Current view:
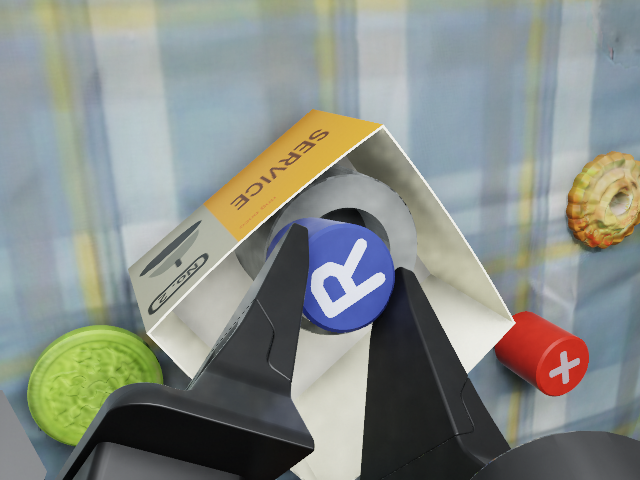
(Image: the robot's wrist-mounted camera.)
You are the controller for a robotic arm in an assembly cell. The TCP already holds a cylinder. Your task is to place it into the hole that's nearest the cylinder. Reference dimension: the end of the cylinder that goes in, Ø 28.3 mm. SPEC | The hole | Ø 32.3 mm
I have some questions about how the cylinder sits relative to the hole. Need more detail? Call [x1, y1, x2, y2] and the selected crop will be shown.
[200, 80, 560, 440]
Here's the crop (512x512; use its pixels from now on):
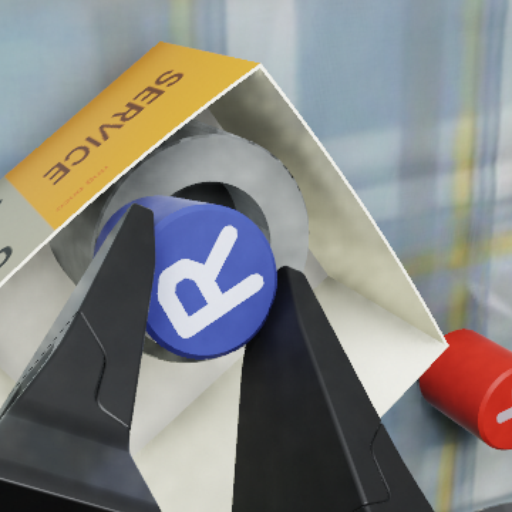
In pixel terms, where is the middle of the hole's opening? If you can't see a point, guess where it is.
[205, 253]
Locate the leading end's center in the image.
[157, 262]
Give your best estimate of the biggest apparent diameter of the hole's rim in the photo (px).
145 px
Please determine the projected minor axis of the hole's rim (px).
127 px
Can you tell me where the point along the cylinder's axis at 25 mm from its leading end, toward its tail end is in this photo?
[199, 280]
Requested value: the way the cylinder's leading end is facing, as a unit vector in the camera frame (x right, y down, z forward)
[-0.32, -0.10, 0.94]
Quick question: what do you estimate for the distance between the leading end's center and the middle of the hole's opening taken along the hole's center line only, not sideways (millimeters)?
5.6 mm
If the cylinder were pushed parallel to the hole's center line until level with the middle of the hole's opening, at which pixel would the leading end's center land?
[147, 254]
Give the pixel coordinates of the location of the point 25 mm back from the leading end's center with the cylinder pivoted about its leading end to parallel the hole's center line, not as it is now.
[205, 303]
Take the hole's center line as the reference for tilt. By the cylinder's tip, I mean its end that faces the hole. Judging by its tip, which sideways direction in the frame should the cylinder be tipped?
Left
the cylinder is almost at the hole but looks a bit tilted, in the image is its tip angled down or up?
its tip is angled down.
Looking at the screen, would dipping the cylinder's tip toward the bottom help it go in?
No
